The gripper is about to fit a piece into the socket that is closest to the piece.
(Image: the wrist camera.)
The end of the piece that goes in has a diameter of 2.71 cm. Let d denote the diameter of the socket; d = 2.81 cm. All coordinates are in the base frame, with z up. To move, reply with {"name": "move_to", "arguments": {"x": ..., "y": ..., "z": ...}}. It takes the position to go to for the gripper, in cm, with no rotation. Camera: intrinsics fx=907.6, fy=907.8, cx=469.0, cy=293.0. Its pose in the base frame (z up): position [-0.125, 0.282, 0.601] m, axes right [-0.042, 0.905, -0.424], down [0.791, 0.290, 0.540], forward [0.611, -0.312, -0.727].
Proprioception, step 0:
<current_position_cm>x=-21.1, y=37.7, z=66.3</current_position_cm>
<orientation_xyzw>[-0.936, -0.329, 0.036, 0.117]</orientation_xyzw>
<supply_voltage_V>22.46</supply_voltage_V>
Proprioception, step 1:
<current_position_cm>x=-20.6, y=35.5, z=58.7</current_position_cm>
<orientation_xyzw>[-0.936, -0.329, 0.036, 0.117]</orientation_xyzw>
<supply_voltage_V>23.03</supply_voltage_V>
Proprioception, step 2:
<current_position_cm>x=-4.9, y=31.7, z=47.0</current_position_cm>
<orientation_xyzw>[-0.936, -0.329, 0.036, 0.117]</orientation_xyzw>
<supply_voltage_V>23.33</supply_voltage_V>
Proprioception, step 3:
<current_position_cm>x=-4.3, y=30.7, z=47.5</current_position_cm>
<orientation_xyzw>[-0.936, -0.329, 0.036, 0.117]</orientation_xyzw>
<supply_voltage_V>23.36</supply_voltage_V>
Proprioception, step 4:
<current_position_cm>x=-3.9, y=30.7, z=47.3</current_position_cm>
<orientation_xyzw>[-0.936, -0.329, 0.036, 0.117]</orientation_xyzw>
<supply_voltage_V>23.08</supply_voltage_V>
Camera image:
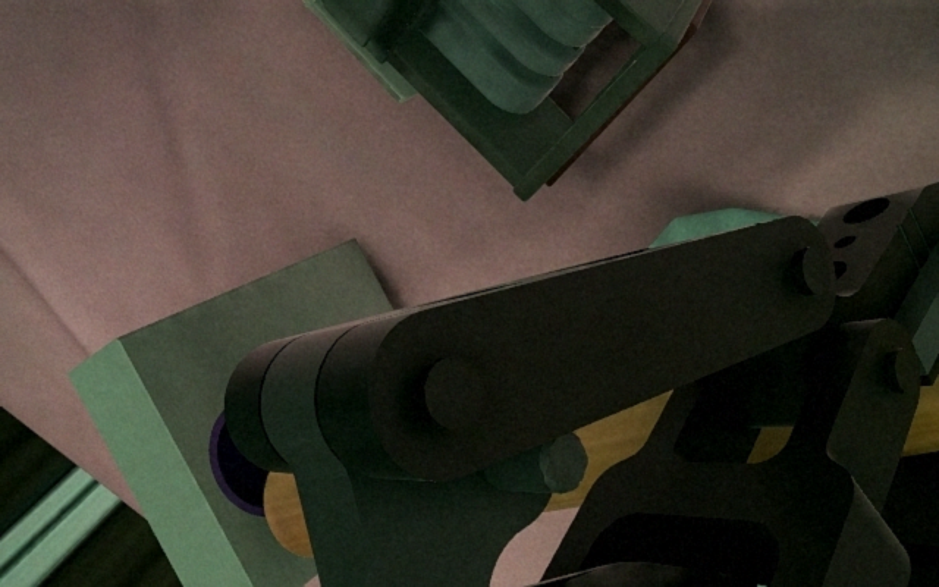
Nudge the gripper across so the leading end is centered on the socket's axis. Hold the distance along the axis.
{"name": "move_to", "arguments": {"x": -4.7, "y": 29.9, "z": 46.3}}

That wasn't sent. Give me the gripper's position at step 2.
x=-4.9, y=31.7, z=47.0
